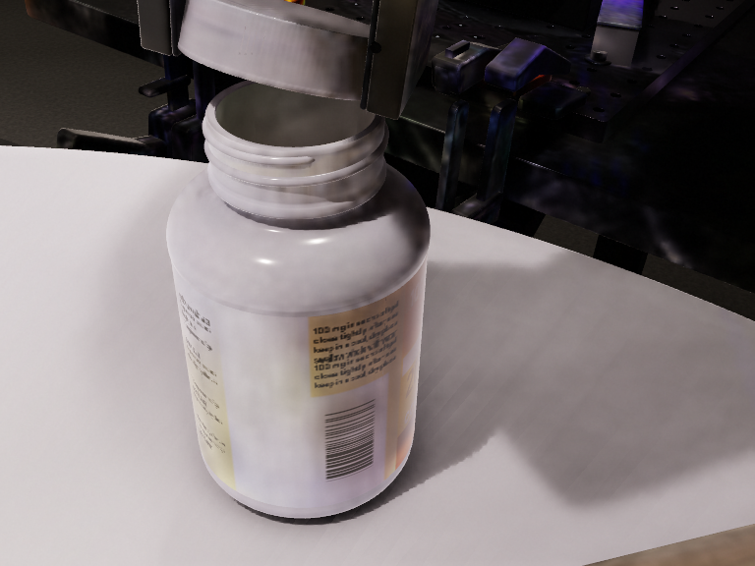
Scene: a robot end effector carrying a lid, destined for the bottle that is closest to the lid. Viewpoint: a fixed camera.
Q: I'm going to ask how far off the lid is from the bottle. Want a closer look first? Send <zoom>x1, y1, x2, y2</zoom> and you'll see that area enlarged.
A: <zoom>100, 0, 460, 360</zoom>
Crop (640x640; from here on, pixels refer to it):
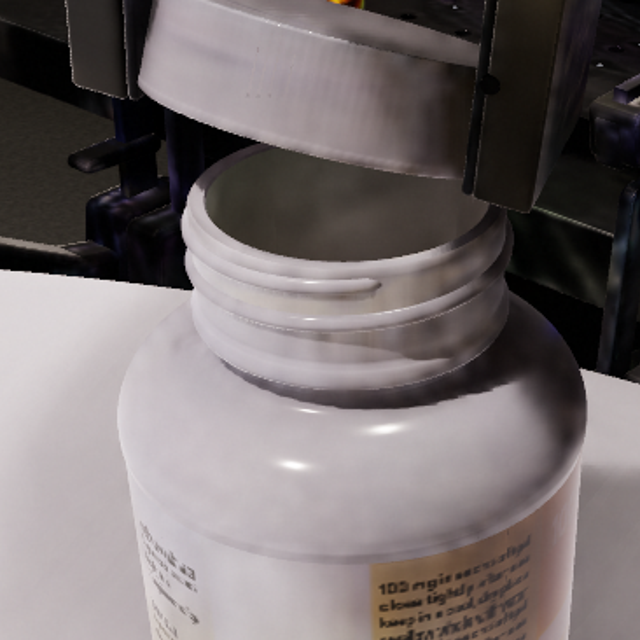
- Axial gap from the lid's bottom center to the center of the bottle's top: 7.0 mm

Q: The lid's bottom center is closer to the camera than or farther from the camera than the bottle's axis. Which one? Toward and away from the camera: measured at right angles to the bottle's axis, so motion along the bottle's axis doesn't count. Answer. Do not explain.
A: Farther
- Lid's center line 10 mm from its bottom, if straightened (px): (319, 33)
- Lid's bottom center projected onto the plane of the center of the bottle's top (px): (326, 184)

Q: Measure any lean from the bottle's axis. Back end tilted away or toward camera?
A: away
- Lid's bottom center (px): (323, 125)

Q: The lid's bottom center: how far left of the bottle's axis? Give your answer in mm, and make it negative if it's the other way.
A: +2.3

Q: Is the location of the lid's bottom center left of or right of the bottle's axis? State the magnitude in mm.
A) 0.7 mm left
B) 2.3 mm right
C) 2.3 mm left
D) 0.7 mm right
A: C
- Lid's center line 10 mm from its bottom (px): (342, 31)

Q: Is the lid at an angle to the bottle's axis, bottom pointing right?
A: No

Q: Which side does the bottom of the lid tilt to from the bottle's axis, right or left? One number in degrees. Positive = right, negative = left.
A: -14
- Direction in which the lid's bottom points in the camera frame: [-0.24, 0.90, 0.36]
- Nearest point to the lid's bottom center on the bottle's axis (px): (346, 134)
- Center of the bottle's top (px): (348, 194)
